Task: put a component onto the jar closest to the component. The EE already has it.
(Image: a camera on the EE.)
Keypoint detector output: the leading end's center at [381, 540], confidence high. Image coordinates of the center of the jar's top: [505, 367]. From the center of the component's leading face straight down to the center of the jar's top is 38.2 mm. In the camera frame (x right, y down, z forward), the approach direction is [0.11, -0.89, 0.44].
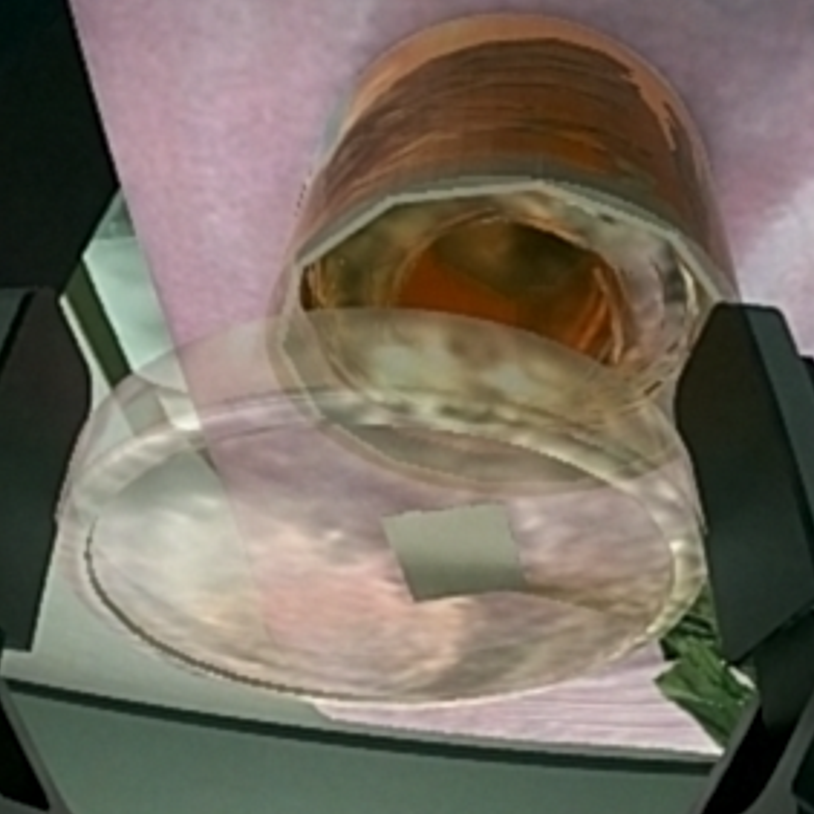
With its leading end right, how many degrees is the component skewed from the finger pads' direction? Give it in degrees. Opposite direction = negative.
0

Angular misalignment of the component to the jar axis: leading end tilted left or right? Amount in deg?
6° left

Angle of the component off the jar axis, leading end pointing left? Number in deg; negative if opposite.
6

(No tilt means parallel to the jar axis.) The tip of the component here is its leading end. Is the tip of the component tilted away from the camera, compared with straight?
Yes

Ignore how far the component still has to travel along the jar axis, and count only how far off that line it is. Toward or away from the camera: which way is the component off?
Toward the camera

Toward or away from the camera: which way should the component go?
Away from the camera

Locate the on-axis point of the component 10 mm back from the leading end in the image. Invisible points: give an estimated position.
[378, 603]

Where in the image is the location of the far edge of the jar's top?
[483, 484]

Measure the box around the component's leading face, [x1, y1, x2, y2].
[70, 309, 693, 655]

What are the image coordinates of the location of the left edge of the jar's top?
[278, 347]

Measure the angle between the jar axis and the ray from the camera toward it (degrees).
50

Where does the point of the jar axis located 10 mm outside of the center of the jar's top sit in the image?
[503, 414]

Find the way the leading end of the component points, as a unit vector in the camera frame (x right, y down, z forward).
[0.01, -0.87, 0.50]

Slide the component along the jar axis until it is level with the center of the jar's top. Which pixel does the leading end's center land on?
[411, 337]

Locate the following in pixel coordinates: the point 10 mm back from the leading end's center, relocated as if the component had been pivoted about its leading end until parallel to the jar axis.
[371, 605]
